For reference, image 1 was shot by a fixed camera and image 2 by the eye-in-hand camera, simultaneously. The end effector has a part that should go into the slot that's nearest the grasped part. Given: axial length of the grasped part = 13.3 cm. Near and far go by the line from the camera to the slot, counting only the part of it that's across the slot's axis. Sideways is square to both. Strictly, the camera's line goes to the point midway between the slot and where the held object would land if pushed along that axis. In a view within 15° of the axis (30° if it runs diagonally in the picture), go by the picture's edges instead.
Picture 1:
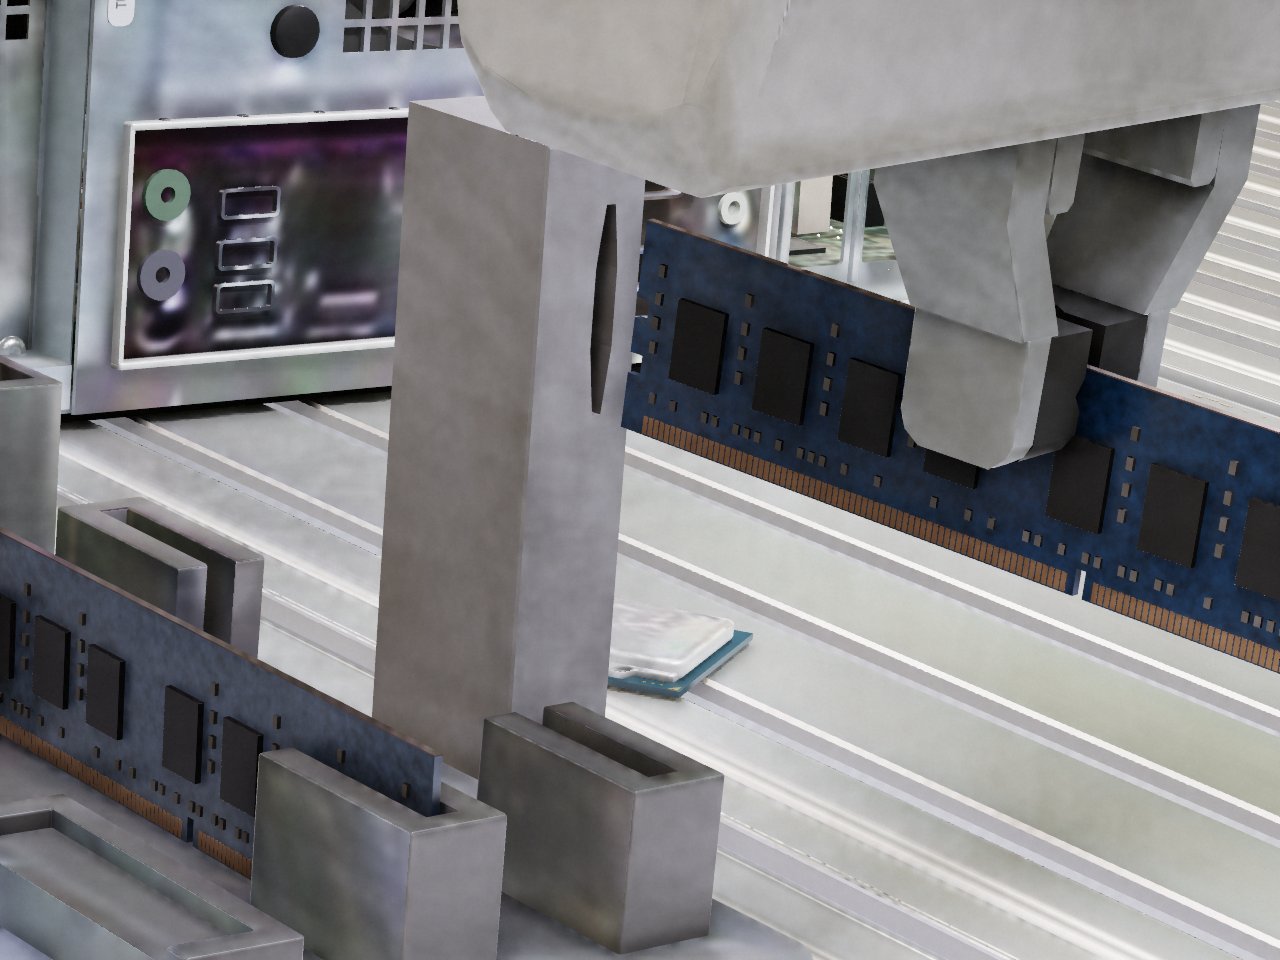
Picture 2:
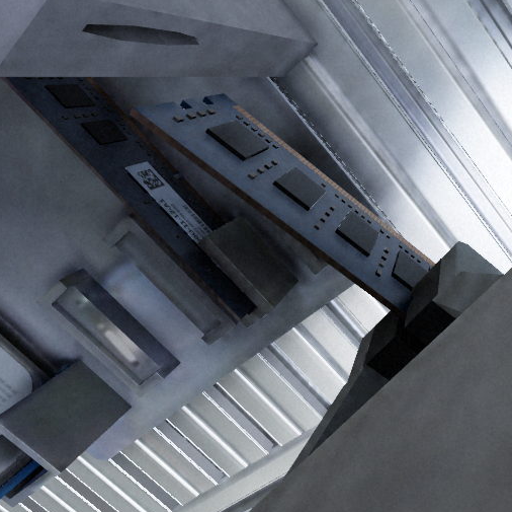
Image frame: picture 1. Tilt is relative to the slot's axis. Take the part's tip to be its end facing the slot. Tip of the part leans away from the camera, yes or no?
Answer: No
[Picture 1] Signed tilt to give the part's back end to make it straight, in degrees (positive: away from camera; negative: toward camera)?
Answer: -11°
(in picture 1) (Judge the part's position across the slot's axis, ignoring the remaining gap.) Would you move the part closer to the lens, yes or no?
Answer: No
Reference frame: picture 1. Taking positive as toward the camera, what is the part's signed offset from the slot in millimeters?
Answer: +3.9 mm
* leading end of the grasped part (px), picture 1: [636, 323]
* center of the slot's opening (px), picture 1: [603, 310]
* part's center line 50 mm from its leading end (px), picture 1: [921, 424]
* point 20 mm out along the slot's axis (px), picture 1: [692, 342]
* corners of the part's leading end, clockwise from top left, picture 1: [647, 219], [653, 218], [626, 425], [620, 426]
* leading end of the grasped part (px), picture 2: [184, 102]
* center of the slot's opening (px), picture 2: [153, 36]
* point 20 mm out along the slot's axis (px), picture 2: [229, 122]
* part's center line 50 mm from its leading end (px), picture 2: [384, 257]
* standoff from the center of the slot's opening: 12.1 mm
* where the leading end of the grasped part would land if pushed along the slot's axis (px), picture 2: [137, 49]
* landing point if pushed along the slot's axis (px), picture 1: [583, 303]
